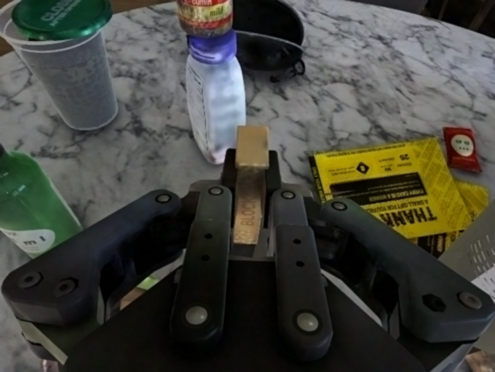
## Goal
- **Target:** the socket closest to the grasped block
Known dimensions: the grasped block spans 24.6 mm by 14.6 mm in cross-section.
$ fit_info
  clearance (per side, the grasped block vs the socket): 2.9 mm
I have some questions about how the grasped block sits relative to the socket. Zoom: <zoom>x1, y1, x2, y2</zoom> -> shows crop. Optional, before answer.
<zoom>130, 142, 360, 372</zoom>
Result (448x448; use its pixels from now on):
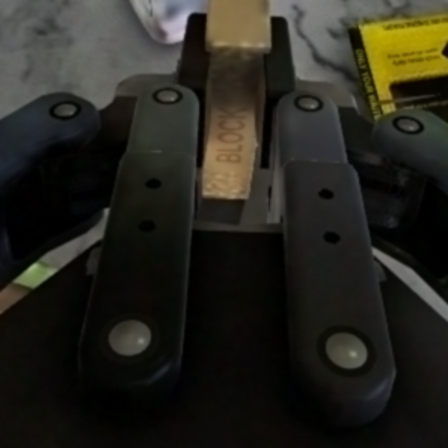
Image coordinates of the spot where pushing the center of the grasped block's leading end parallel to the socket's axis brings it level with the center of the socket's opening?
(221, 222)
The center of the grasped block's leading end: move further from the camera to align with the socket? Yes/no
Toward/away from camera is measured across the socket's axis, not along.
yes
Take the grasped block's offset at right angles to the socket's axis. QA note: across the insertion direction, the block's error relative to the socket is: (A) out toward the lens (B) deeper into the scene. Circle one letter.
A
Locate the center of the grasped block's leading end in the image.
(226, 165)
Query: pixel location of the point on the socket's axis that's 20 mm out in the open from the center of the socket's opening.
(223, 163)
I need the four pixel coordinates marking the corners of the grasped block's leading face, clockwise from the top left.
(205, 131), (248, 133), (248, 200), (201, 198)
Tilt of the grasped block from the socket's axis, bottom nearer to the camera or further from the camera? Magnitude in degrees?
0 deg
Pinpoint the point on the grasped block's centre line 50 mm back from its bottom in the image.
(233, 71)
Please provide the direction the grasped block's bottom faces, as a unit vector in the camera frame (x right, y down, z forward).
[-0.04, 0.59, 0.81]
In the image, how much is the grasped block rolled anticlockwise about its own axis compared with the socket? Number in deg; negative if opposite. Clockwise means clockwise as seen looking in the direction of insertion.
13
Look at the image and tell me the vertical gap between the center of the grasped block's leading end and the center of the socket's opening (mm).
43.9 mm
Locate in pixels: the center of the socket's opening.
(221, 188)
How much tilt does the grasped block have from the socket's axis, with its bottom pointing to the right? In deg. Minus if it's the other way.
0
